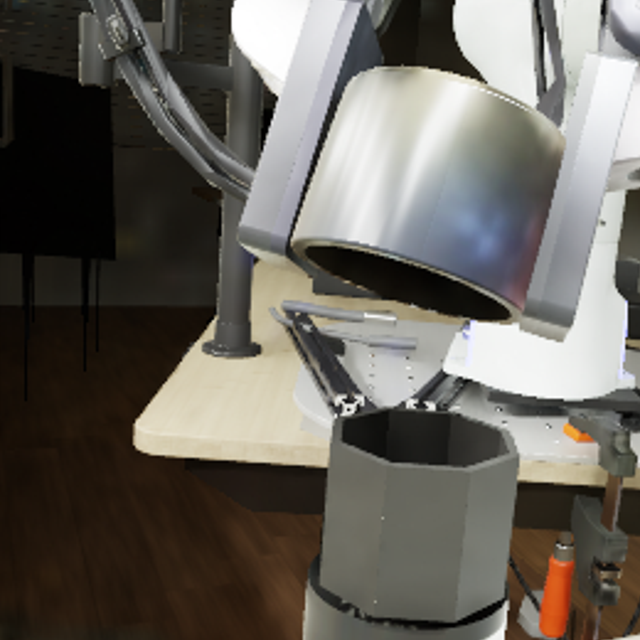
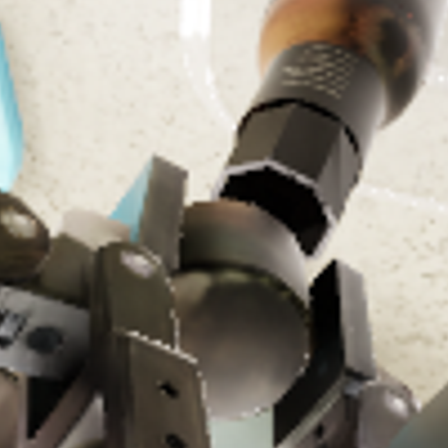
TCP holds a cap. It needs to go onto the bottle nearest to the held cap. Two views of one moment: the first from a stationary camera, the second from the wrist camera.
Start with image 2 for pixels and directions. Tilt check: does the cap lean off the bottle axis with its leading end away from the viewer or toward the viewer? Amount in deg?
away, 18°
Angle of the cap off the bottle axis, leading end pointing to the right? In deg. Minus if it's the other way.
-13
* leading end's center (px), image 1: [406, 287]
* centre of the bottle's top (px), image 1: [423, 435]
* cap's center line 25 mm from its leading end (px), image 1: [458, 119]
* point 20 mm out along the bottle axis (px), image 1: [437, 299]
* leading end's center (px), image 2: [217, 277]
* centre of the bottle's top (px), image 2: [270, 216]
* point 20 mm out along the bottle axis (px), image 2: [241, 279]
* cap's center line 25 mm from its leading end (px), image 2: [217, 349]
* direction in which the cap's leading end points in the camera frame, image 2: [0.00, -0.38, 0.93]
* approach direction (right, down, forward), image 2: [0.31, -0.55, 0.78]
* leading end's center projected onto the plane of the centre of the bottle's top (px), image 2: [249, 210]
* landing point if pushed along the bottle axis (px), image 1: [393, 435]
